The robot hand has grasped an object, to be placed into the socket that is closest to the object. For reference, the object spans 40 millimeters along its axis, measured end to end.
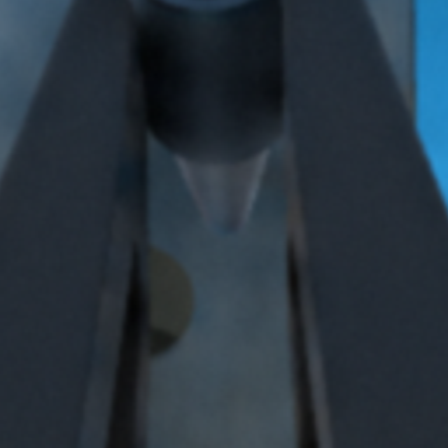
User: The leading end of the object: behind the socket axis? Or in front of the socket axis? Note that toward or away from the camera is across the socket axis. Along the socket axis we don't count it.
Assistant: behind
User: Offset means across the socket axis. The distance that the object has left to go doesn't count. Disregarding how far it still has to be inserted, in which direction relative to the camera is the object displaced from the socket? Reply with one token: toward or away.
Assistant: away
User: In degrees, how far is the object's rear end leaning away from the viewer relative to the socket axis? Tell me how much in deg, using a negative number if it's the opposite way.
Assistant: 0
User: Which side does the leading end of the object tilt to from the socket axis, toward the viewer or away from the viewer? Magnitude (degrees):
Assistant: 0°
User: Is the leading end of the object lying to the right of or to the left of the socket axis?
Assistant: right
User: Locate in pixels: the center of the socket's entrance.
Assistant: [126, 302]
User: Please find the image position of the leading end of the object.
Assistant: [226, 219]
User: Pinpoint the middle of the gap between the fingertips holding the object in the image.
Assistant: [210, 15]
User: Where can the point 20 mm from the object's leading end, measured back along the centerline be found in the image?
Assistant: [220, 91]
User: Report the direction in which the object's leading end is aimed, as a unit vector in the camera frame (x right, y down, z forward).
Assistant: [0.01, 0.43, 0.90]
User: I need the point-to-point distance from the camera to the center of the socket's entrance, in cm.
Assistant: 18.0 cm
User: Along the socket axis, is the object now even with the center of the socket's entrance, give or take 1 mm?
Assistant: no
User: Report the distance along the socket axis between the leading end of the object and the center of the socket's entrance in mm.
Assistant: 5 mm
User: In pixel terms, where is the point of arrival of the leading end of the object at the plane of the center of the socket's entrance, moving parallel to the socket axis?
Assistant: [227, 245]
